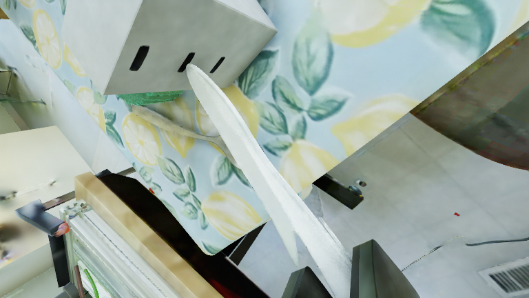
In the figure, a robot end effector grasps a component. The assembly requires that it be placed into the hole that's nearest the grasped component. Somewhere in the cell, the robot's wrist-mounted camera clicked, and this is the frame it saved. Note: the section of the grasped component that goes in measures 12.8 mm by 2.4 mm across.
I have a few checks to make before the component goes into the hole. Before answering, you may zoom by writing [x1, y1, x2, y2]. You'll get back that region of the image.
[130, 10, 250, 130]
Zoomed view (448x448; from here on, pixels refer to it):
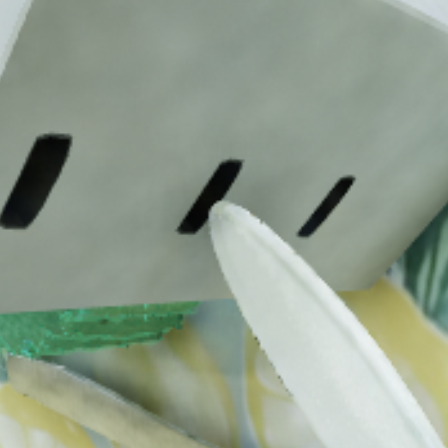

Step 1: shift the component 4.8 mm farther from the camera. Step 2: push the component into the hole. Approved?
No. Swing the component's tail end 20° farther from the camera, pivoting on its leading end. Roll it 7° counterclockwise, as seen from its tail end. Then make that move, and slide it straight in.
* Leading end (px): (214, 207)
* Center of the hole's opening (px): (210, 198)
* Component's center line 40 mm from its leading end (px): (345, 392)
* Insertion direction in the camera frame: [-0.58, -0.82, 0.02]
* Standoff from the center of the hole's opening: 4.4 mm
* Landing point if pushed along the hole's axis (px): (197, 184)
